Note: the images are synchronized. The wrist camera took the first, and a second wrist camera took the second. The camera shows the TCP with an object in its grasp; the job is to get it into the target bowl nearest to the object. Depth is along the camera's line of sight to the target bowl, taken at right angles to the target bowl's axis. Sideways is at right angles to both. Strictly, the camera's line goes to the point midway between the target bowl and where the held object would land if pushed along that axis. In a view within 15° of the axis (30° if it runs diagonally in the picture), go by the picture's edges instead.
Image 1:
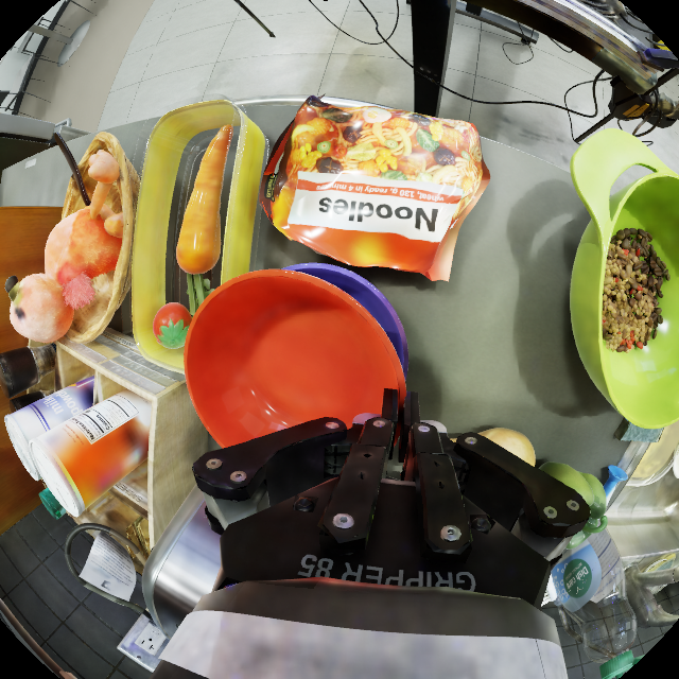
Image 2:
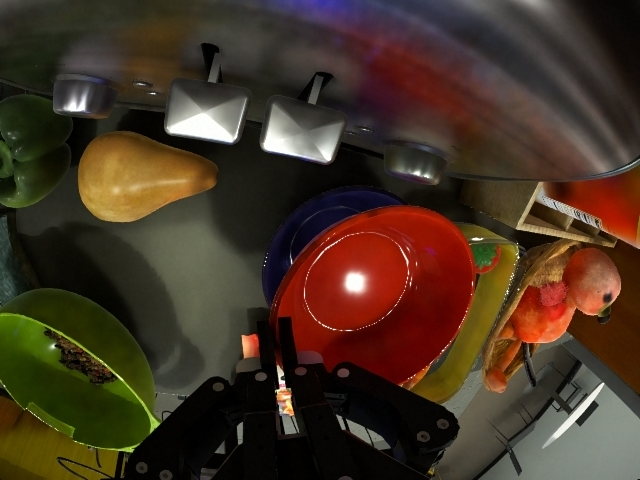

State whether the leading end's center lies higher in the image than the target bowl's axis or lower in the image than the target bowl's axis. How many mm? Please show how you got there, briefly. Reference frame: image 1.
Leading end at (306, 366), target bowl at (312, 358)
Gap along the axis ≈ 15.5 mm
Pushed straight in, it lands at (313, 359)
Its miss has a component of 0.5 px down in the image
Scale that way ≈ 1.27 px/mm
Offset = 0.5 / 1.27 = 0.4 mm
So: 0.4 mm lower
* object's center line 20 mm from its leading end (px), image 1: (296, 377)
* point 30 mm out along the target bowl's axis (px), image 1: (299, 372)
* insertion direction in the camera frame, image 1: [0.21, -0.24, 0.95]
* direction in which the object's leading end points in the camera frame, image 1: [0.24, -0.29, 0.93]
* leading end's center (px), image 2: (359, 284)
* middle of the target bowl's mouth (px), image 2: (352, 275)
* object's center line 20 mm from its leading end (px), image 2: (369, 298)
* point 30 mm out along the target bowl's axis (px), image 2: (366, 295)
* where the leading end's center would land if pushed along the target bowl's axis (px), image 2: (352, 274)
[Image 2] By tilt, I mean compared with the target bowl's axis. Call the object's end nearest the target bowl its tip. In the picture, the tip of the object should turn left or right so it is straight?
right
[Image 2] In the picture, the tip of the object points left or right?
left
